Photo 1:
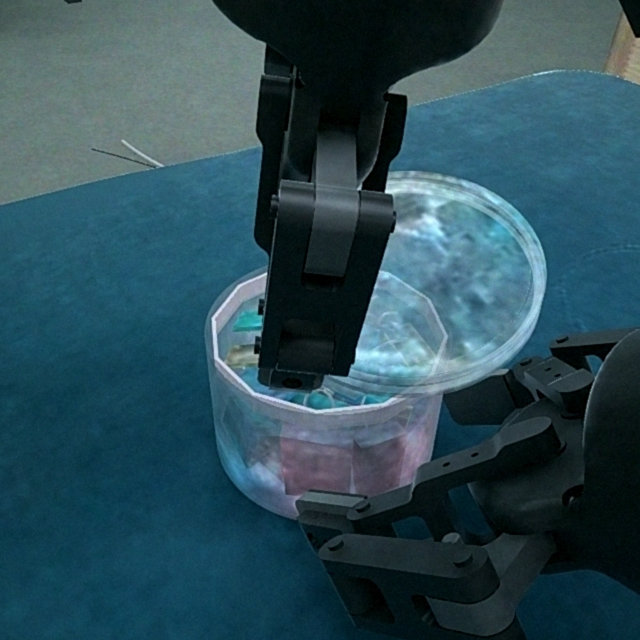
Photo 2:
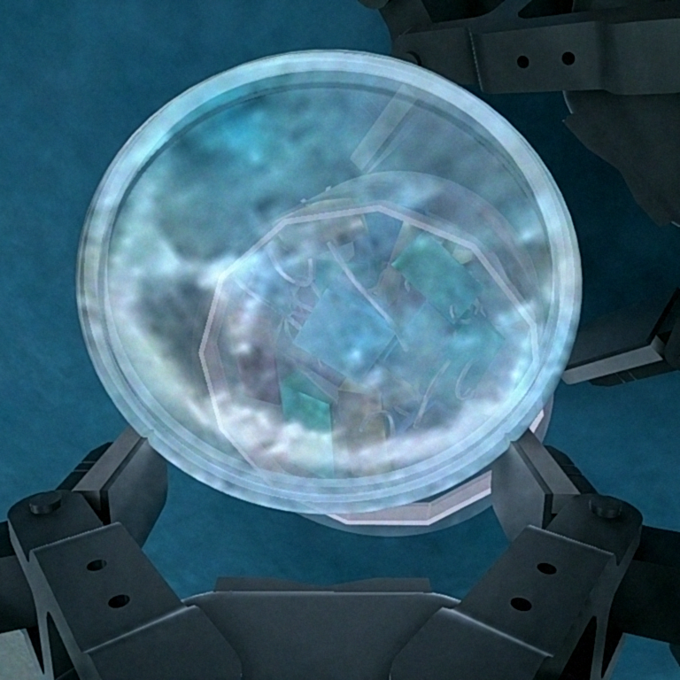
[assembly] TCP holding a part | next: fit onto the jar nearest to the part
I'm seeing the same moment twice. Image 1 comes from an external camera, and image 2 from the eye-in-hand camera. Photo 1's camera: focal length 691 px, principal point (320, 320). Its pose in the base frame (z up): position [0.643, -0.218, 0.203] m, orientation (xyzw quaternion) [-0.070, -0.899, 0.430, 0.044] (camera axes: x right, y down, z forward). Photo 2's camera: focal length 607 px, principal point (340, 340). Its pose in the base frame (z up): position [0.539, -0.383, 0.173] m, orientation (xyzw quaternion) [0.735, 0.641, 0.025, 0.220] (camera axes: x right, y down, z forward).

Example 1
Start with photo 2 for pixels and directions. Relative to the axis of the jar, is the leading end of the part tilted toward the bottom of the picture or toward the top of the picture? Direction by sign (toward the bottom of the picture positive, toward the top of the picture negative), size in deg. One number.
-6
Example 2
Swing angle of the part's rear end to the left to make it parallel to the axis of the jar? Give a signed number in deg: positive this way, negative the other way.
14
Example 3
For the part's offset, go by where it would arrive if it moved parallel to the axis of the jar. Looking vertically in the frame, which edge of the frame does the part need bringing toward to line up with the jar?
The bottom edge
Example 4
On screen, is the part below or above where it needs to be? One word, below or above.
above
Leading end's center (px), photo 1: (403, 283)
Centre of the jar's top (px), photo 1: (328, 327)
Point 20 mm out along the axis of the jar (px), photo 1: (330, 286)
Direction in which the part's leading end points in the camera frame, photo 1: [0.10, 0.61, 0.79]
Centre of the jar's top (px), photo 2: (361, 382)
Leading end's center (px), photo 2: (329, 303)
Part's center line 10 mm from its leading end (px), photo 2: (328, 323)
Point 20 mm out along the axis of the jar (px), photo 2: (343, 417)
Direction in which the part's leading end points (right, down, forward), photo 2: [0.01, -0.47, 0.88]
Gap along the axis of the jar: 19.9 mm
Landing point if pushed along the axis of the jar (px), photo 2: (350, 279)
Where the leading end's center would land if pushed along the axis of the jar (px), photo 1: (398, 324)
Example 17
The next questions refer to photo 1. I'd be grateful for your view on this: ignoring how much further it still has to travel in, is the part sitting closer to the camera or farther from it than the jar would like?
farther
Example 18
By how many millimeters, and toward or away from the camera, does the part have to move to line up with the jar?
5.4 mm toward the camera.
